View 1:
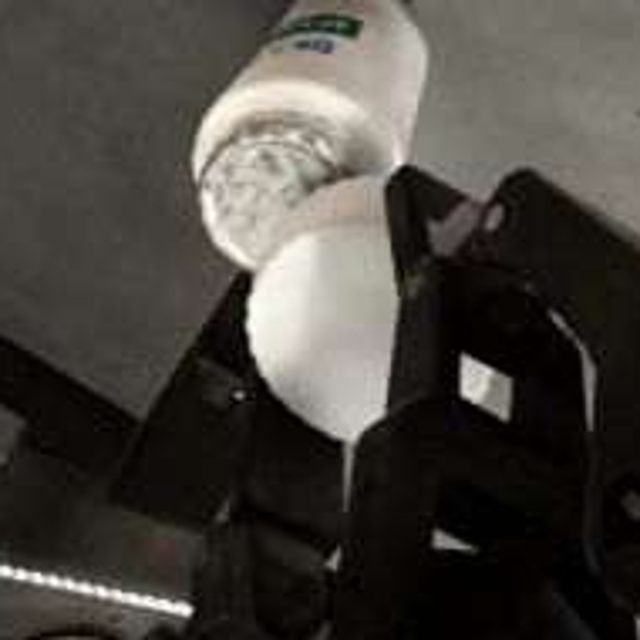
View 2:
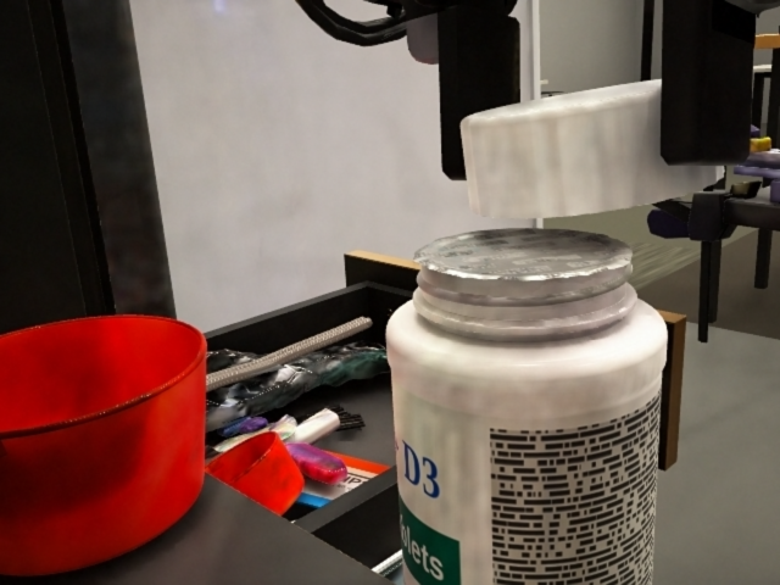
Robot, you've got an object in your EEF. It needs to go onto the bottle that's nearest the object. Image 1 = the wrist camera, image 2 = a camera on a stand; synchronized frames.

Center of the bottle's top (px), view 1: (279, 209)
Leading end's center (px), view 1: (380, 285)
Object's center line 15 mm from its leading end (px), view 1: (370, 325)
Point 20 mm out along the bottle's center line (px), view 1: (253, 263)
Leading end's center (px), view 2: (592, 190)
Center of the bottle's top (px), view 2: (522, 247)
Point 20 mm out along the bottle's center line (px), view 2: (520, 140)
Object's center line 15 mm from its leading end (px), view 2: (583, 118)
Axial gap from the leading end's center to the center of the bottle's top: 6.4 mm
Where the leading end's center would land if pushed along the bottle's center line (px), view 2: (591, 220)
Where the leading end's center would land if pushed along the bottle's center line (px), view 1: (384, 267)

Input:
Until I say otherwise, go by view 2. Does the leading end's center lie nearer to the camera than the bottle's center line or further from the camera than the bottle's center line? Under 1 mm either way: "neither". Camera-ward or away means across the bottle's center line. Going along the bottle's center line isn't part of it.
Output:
Further

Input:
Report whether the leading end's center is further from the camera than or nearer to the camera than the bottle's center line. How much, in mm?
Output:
Further, 23.7 mm

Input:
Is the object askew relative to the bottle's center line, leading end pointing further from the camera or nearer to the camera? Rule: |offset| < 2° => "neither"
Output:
neither

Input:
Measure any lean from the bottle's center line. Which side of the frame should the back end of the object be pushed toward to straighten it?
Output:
Right

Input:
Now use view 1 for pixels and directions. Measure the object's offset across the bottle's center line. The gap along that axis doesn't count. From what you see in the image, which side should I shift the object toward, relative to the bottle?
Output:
The left

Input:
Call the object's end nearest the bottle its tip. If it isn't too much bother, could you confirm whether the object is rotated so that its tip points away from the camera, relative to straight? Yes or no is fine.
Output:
Yes

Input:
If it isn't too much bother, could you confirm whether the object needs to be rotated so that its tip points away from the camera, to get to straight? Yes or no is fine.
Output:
No
